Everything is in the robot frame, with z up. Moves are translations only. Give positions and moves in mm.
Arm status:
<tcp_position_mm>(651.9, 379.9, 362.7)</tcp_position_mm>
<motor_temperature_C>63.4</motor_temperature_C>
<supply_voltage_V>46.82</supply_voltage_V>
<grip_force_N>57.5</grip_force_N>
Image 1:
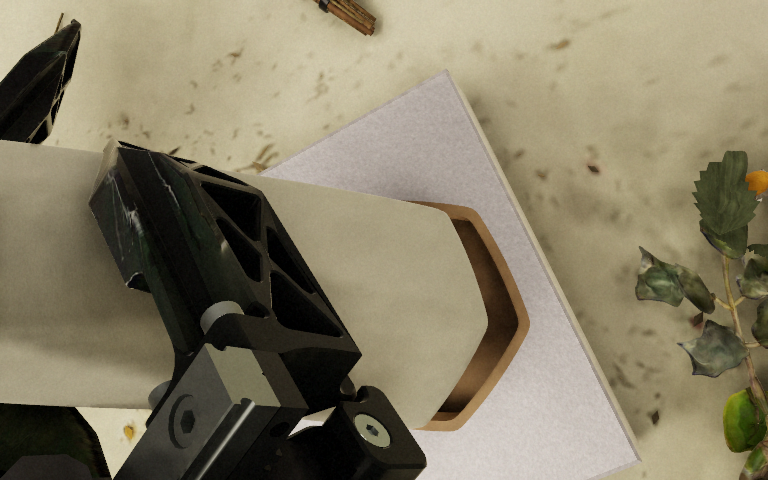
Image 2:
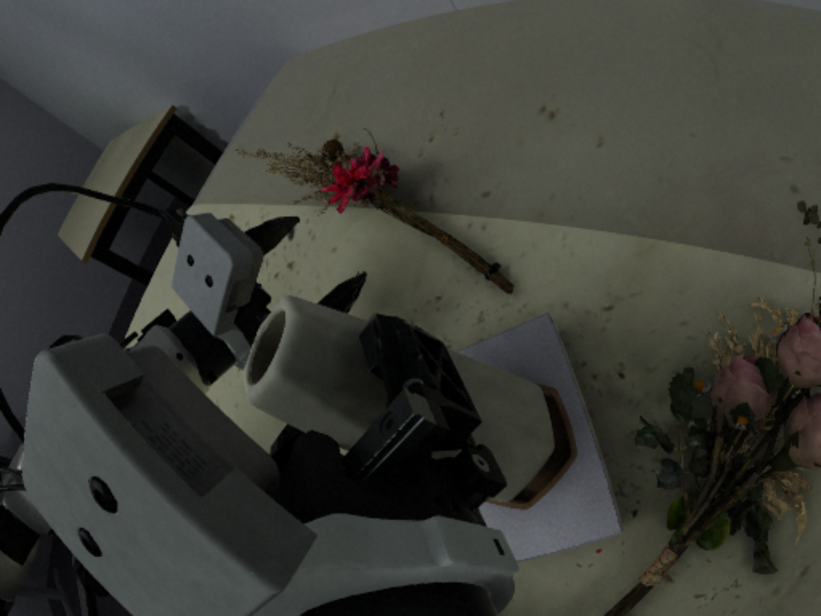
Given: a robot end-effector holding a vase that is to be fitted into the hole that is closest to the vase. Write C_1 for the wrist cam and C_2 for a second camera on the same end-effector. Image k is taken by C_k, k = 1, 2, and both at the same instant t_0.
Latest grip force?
57.5 N
